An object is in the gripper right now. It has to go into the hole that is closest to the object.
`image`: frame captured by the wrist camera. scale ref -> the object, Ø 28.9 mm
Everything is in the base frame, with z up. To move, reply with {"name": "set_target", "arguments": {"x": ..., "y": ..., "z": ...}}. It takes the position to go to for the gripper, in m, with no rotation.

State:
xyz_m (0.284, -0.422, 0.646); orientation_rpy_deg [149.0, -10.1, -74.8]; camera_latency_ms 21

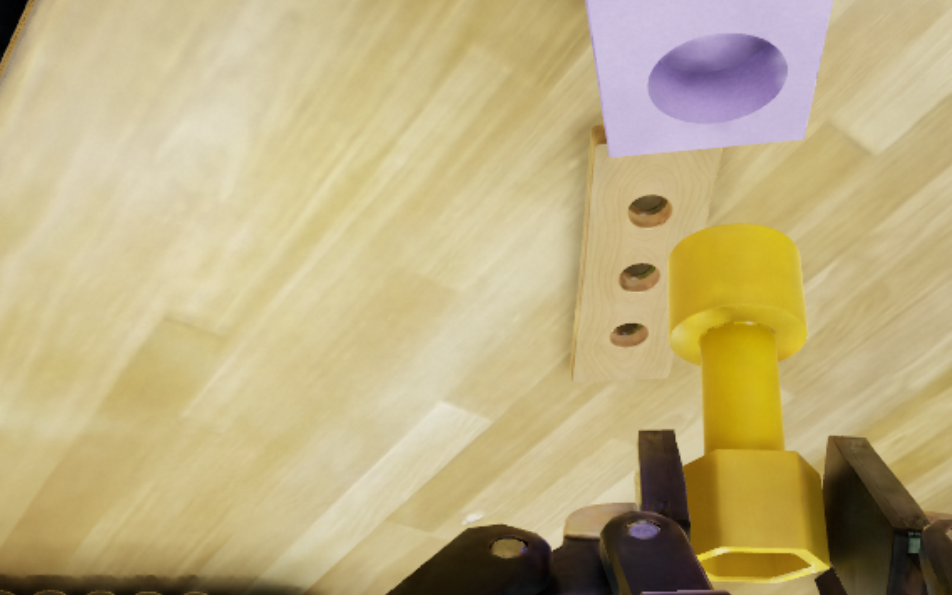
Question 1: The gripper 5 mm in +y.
{"name": "set_target", "arguments": {"x": 0.284, "y": -0.417, "z": 0.646}}
